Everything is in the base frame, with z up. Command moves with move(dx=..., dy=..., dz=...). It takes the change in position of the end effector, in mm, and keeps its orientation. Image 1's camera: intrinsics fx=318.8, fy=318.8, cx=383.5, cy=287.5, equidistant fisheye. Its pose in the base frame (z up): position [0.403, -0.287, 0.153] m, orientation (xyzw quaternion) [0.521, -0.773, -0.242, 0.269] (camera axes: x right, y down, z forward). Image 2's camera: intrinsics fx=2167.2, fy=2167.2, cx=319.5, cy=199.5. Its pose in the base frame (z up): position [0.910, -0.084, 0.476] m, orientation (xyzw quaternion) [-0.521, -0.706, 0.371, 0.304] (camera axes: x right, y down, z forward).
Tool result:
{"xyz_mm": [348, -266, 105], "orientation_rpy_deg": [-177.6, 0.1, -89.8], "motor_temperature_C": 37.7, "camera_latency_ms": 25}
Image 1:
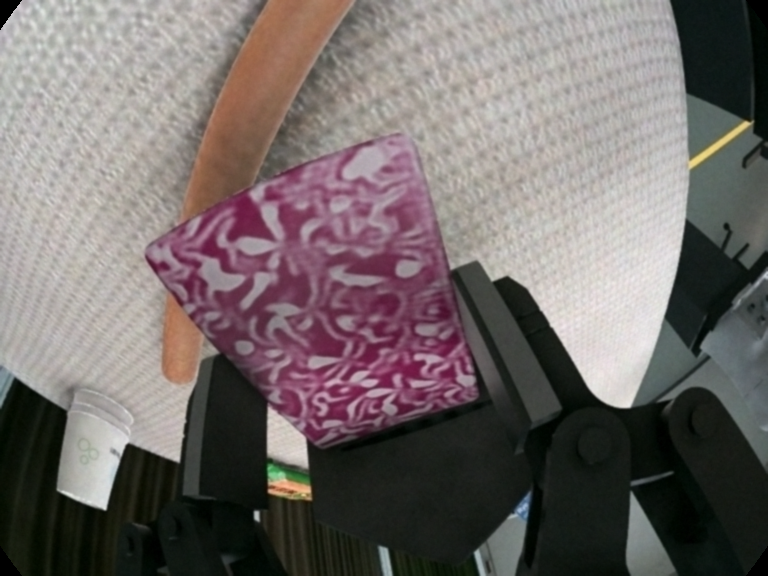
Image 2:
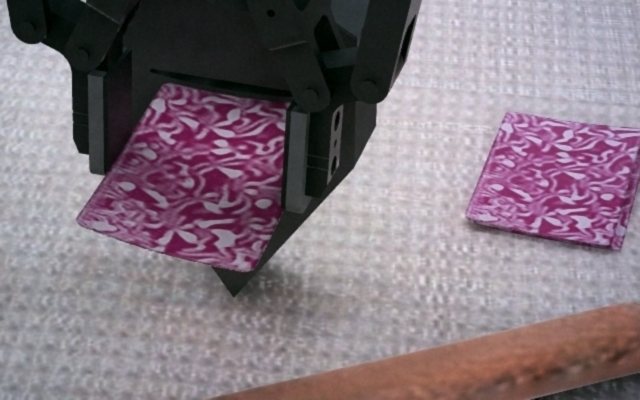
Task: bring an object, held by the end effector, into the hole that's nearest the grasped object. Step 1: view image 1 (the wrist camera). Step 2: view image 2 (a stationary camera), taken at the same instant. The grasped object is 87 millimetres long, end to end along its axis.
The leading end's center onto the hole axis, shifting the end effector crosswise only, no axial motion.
move(dx=0, dy=-6, dz=1)
